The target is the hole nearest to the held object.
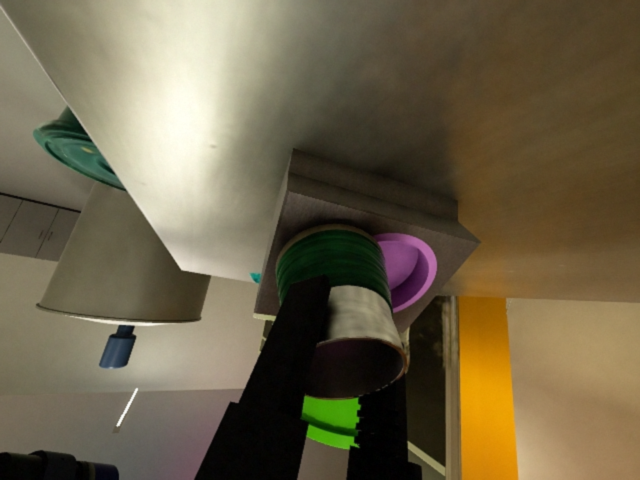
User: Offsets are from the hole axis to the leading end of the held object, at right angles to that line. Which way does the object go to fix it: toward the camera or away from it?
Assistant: Away from the camera, 25.0 mm.

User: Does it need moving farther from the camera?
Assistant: Yes.

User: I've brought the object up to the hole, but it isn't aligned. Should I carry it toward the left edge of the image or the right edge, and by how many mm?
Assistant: The right edge, 24.5 mm

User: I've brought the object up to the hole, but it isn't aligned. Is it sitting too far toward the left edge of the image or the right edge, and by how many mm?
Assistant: The left edge, 24.5 mm
